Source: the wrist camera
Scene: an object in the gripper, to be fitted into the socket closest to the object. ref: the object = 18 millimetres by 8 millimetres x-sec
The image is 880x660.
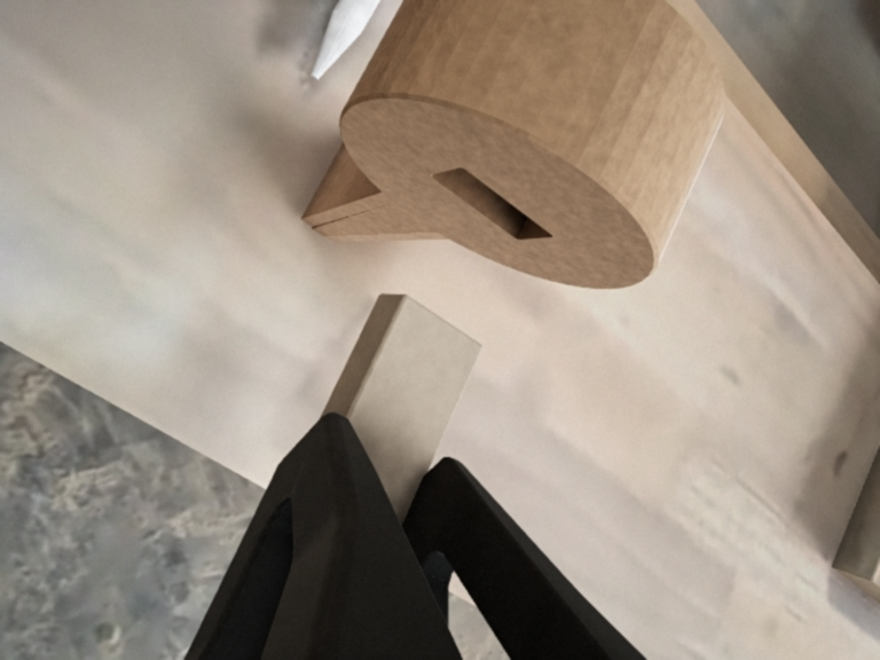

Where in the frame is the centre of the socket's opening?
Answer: (491, 206)
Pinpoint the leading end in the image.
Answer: (432, 319)
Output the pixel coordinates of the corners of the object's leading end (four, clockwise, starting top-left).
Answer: (379, 292), (405, 293), (484, 345), (455, 342)
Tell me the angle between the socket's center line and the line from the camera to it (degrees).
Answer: 70°
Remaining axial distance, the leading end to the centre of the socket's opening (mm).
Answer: 22.0 mm
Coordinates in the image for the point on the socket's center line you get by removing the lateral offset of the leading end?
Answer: (435, 320)
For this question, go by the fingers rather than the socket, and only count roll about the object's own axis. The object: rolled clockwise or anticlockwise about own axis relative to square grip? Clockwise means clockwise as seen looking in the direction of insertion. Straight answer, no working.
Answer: clockwise
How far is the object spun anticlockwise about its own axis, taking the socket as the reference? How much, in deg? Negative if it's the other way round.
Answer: -6
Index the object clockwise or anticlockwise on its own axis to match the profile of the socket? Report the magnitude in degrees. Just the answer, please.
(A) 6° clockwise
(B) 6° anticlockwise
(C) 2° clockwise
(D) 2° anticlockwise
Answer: B
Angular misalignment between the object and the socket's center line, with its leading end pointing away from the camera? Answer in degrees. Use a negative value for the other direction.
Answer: 3
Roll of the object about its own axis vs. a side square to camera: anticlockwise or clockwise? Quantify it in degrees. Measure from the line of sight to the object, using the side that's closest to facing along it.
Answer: clockwise, 33°
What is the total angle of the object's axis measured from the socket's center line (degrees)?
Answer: 3°
